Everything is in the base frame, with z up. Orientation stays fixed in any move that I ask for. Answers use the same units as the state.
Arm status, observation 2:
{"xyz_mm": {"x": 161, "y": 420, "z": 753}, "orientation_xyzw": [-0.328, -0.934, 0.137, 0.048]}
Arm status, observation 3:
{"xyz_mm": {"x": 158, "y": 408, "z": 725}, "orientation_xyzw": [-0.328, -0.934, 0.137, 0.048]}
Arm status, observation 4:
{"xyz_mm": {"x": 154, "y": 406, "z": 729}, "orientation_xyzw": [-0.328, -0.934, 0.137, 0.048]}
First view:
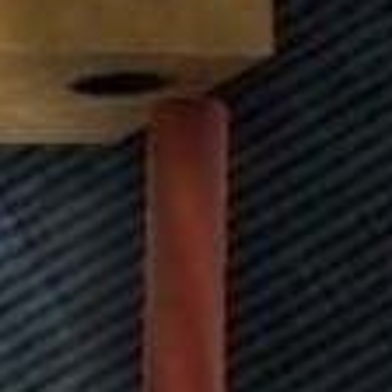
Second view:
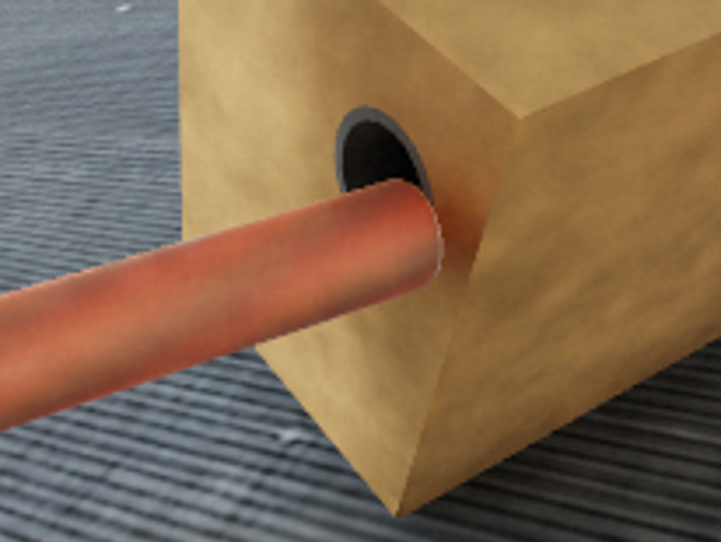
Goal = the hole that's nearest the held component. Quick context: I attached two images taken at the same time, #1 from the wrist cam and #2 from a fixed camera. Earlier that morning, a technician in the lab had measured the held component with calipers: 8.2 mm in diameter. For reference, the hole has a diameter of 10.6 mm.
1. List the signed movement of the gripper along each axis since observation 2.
{"x": -7, "y": -14, "z": -24}
